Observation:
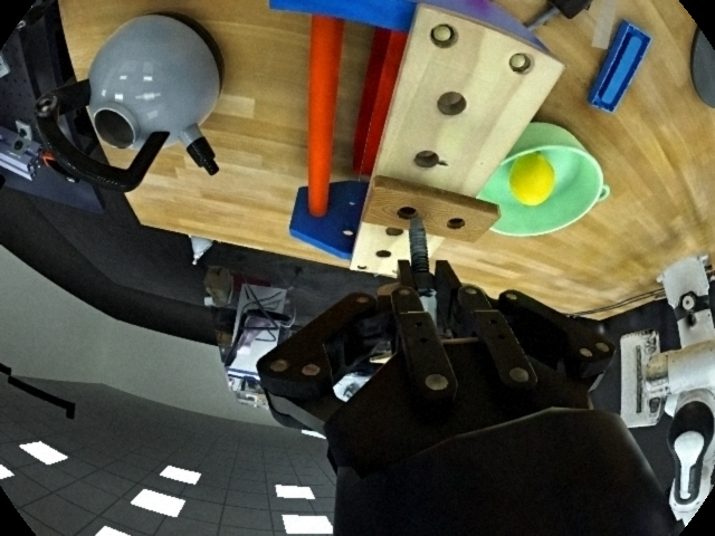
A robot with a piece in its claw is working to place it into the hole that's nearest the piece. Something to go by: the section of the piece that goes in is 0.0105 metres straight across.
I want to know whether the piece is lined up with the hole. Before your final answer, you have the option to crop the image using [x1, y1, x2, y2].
[350, 160, 470, 280]
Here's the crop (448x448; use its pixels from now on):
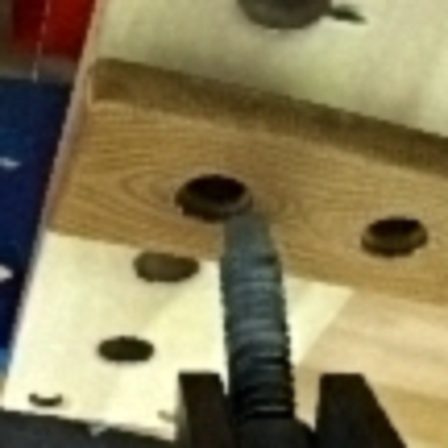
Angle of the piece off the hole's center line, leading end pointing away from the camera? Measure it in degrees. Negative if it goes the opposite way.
1
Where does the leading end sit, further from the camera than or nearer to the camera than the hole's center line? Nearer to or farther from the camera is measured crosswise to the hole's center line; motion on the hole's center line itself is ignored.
further
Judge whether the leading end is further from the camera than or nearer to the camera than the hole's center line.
further
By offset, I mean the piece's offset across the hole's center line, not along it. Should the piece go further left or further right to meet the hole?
left
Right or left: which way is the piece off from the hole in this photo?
It's off to the right.
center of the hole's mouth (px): [213, 199]
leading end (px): [246, 225]
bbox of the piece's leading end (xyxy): [222, 211, 269, 238]
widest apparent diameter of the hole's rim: 75 px
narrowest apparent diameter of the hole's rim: 43 px
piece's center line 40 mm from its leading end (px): [264, 428]
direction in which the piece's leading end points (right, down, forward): [0.02, -0.90, 0.44]
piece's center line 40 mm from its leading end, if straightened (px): [250, 430]
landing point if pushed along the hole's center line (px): [245, 216]
